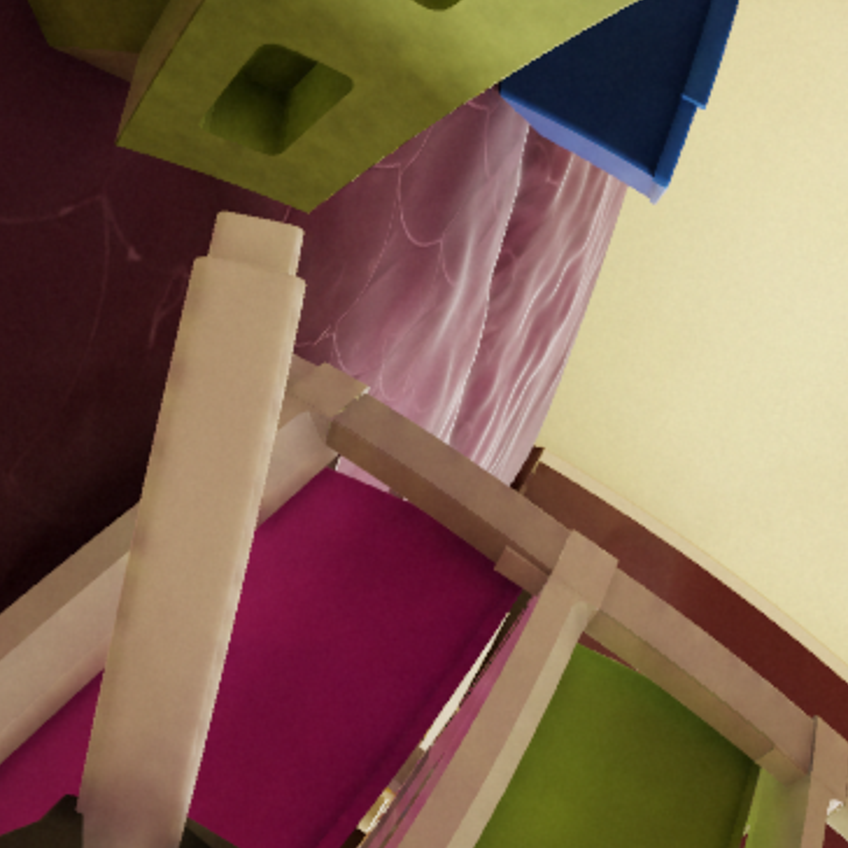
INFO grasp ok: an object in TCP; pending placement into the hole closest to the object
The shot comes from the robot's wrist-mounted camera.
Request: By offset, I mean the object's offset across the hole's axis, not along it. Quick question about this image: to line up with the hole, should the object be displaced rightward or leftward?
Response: It should be displaced leftward.

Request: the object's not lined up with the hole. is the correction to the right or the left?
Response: to the left

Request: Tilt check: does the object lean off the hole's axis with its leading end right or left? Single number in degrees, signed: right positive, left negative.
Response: 2

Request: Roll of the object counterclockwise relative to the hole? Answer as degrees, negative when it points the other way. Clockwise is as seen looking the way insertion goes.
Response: 21

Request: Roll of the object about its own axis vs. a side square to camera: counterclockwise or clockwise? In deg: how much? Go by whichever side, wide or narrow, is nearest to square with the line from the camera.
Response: 1° counterclockwise

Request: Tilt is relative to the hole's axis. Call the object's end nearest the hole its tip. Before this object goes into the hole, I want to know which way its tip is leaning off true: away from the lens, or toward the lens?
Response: Toward the lens
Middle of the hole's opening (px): (271, 104)
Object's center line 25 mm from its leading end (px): (231, 363)
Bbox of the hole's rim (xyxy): [194, 38, 361, 158]
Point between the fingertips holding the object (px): (118, 830)
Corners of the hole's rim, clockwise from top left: (265, 38), (361, 82), (276, 158), (194, 127)
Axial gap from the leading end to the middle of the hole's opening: 41.6 mm
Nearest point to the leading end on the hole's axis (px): (245, 252)
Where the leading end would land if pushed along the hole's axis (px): (281, 104)
